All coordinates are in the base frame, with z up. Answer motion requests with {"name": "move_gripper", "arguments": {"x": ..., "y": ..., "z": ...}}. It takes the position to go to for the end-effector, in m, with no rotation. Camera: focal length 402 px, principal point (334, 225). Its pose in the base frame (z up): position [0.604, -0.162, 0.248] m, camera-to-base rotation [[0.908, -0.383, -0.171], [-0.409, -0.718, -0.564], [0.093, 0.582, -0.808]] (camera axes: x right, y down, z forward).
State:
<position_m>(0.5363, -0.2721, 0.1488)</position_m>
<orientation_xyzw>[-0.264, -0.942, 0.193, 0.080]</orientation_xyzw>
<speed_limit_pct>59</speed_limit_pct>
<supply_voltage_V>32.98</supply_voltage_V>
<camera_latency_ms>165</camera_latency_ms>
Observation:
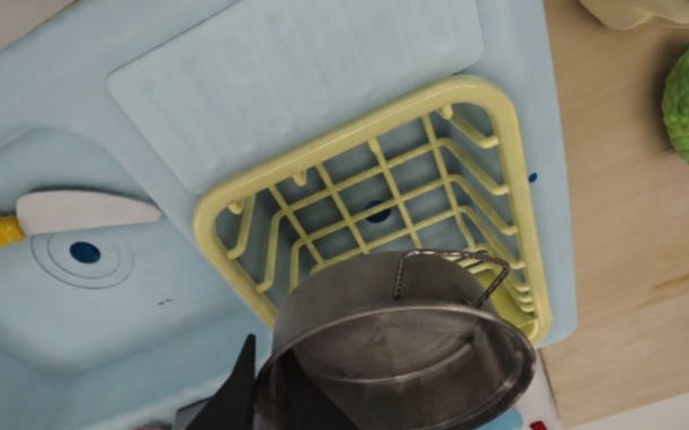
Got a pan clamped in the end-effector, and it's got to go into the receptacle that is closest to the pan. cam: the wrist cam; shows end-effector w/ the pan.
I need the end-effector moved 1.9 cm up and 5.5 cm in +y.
{"name": "move_gripper", "arguments": {"x": 0.5363, "y": -0.2171, "z": 0.1678}}
